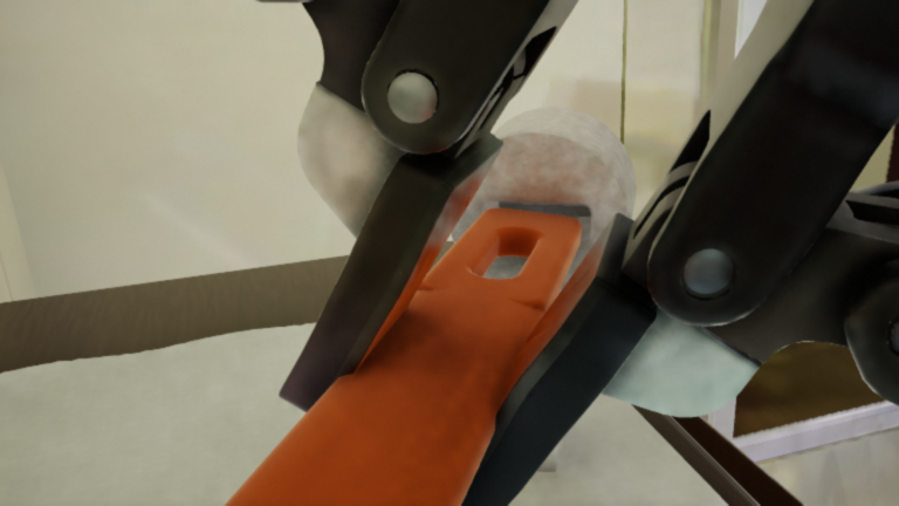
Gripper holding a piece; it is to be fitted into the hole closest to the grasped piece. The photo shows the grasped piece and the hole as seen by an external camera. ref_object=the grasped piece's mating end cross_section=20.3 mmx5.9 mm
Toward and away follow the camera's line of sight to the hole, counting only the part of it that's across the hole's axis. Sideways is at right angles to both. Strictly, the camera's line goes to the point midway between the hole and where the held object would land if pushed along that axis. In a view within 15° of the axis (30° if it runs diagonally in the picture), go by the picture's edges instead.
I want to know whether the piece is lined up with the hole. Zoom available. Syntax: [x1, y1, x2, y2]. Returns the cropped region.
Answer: [410, 100, 700, 390]
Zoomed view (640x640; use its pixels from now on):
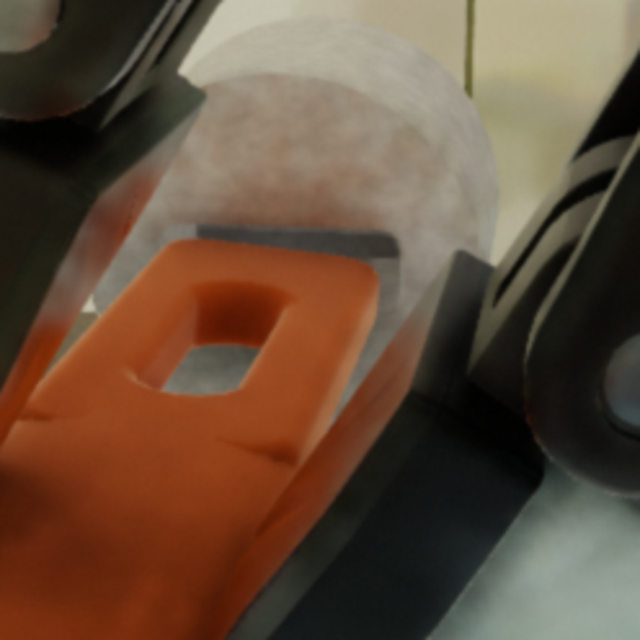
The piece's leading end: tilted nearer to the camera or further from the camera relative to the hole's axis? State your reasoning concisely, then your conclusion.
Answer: Leading end at (273, 273)
50 mm back along its center line: (144, 477)
If it were straight, that would be at (148, 512)
The difference has a component of 28.9 px nearer to the camera
At about 12.99 px/mm, that's 28.9 / 12.99 = 2.2 mm
Its rear end leans asin(2.2 / 50) = 3° that way, so its leading end points further from the camera
Answer: Further
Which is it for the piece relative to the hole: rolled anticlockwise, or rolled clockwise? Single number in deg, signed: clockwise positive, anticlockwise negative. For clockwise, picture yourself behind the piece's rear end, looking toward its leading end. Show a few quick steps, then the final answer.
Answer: Across its leading end, its midline runs from (177, 261) to (372, 286)
Matched to the hole, that would run from (177, 270) to (372, 277)
So it's rolled about 5° clockwise
Answer: 5
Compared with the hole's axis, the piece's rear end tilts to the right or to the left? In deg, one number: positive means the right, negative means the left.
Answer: -2
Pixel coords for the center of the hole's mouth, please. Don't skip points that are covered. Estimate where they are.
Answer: (278, 267)
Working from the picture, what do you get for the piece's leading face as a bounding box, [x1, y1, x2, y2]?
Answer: [175, 231, 375, 317]
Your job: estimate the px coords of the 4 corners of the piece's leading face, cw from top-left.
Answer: (179, 231), (375, 255), (369, 317), (175, 291)
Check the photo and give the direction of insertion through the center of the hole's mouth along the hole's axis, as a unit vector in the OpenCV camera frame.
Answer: [0.26, -0.35, 0.90]
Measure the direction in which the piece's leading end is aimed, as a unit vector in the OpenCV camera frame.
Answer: [0.27, -0.31, 0.91]
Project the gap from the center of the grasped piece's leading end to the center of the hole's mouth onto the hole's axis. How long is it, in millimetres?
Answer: 1.2 mm
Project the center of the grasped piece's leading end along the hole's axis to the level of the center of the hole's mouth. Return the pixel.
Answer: (275, 269)
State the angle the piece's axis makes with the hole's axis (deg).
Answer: 3°
